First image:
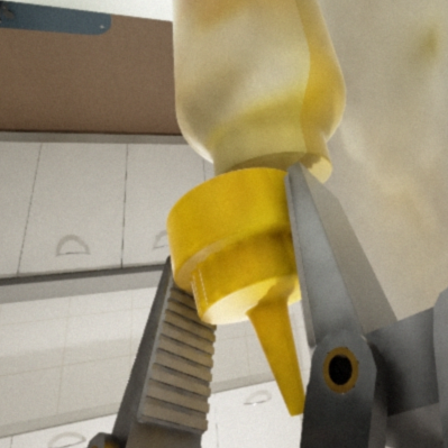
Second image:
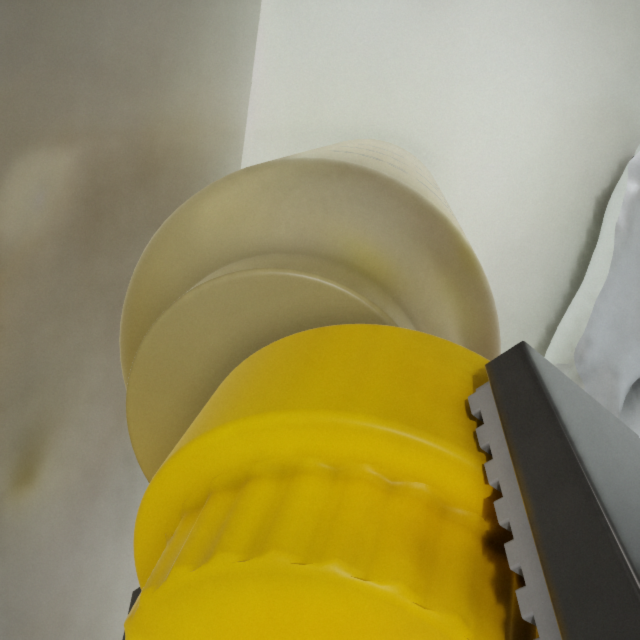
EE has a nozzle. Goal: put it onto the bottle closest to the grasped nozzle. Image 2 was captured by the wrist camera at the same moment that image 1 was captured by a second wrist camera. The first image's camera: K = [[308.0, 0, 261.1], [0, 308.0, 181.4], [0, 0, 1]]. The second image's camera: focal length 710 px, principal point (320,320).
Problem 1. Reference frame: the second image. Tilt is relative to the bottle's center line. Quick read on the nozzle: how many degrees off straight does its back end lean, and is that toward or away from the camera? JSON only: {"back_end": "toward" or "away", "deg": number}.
{"back_end": "away", "deg": 13}

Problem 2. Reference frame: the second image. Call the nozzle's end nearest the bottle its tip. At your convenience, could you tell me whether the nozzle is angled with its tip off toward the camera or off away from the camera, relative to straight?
Toward

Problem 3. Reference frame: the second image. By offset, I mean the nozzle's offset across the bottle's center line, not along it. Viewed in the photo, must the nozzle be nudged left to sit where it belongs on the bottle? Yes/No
Yes

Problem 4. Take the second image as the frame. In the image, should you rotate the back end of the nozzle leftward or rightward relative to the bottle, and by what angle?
Rightward, 6°
